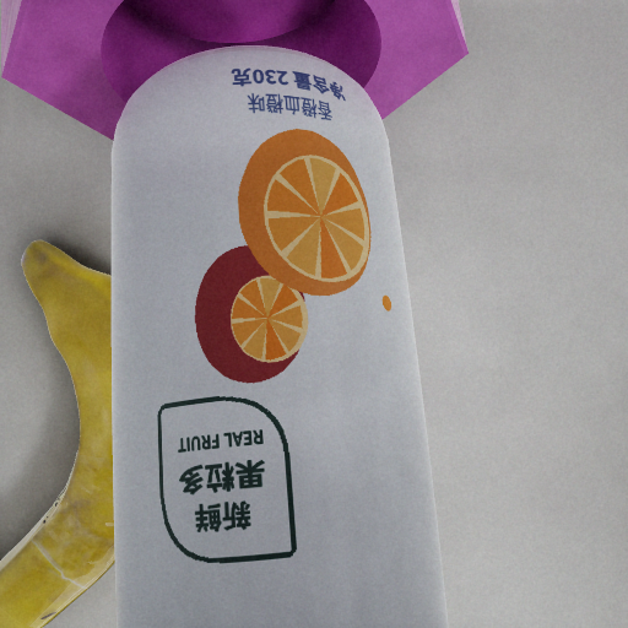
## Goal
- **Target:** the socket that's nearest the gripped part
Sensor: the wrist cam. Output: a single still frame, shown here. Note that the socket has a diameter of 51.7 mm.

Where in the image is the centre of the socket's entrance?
(245, 67)
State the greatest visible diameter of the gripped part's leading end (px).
229
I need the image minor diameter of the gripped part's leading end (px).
136
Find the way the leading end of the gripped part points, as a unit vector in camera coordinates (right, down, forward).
[-0.09, -0.96, 0.26]
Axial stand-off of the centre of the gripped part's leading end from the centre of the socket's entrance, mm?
9.0 mm
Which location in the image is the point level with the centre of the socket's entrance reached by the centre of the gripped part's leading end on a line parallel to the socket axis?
(246, 76)
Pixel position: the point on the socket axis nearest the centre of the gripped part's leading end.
(250, 109)
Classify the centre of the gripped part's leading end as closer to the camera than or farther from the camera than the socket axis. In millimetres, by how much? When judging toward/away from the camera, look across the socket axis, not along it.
2.8 mm farther
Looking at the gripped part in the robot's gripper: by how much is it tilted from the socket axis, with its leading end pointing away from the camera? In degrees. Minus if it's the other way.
2.3
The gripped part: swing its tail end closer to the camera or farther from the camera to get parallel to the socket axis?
Farther
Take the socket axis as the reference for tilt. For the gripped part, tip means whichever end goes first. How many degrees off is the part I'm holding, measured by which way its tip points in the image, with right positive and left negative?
1.9°
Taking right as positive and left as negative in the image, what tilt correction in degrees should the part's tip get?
-1.9°
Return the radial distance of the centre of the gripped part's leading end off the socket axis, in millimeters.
2.8
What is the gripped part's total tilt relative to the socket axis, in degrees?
3.0
